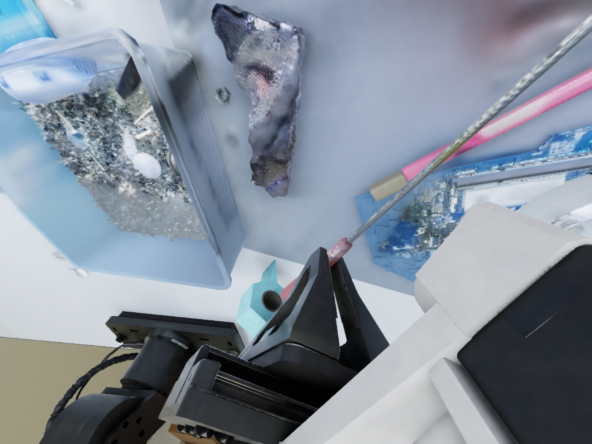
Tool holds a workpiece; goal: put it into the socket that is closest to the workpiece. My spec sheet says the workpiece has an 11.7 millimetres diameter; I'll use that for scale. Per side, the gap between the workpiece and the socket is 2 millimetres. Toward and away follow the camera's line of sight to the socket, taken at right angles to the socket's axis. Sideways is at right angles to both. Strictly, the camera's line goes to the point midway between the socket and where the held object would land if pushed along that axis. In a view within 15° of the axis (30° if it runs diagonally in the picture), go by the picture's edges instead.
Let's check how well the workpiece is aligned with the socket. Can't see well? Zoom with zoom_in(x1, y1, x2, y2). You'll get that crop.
zoom_in(240, 260, 340, 360)
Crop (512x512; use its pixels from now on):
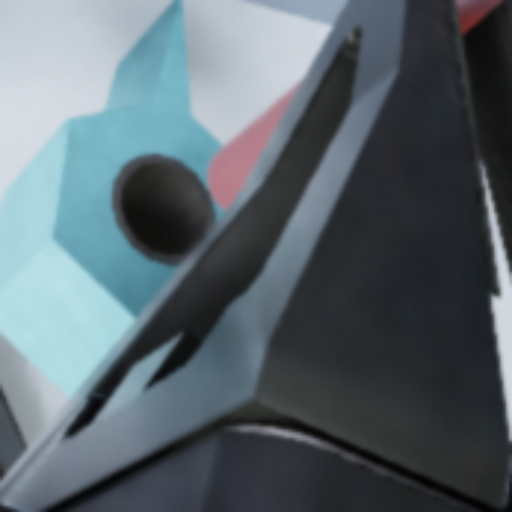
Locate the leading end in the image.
[234, 187]
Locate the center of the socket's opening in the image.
[164, 208]
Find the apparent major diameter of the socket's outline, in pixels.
100 px
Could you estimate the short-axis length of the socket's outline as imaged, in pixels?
79 px
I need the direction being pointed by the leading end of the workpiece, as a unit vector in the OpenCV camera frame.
[-0.48, 0.60, 0.64]
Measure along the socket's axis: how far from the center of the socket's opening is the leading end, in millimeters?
9.3 mm
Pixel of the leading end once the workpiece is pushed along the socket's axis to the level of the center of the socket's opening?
[205, 212]
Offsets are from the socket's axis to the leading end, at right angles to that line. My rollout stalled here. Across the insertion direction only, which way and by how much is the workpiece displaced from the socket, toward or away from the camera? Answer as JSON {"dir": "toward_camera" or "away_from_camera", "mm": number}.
{"dir": "away_from_camera", "mm": 5.7}
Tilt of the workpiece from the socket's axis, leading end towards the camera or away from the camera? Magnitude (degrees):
away, 6°
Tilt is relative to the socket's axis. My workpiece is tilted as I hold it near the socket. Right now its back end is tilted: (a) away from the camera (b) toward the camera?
b
